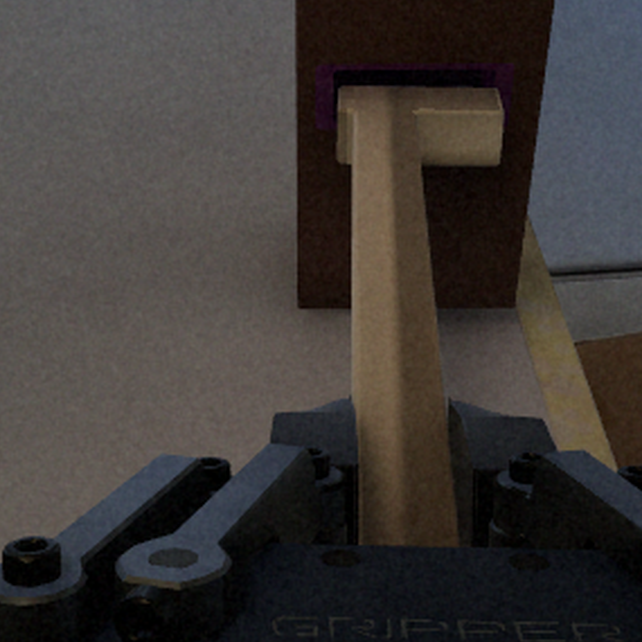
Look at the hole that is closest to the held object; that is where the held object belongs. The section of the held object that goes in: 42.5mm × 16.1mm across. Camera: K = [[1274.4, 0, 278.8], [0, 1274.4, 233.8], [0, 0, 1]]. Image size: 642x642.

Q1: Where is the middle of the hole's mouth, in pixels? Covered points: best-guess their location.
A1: (413,96)
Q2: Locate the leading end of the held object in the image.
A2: (416,112)
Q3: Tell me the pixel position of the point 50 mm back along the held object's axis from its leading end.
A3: (426,202)
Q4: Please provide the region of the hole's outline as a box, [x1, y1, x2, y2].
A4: [332, 69, 496, 123]
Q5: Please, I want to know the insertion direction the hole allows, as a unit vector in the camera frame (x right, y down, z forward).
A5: [0.01, -0.61, 0.79]
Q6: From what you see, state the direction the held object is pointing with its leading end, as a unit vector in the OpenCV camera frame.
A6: [0.05, -0.51, 0.86]
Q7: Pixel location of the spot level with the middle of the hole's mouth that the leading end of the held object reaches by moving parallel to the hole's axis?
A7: (416,107)
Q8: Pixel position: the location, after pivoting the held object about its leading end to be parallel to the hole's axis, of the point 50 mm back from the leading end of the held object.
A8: (433,225)
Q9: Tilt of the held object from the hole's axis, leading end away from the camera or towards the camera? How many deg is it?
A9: away, 7°
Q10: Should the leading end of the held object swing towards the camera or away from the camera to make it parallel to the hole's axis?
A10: towards
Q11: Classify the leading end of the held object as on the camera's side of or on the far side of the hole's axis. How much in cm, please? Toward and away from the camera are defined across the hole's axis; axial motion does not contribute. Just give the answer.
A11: far side, 0.34 cm
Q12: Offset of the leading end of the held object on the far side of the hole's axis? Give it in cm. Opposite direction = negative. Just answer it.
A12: +0.34
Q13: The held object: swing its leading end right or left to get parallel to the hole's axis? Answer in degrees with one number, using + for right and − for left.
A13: -1
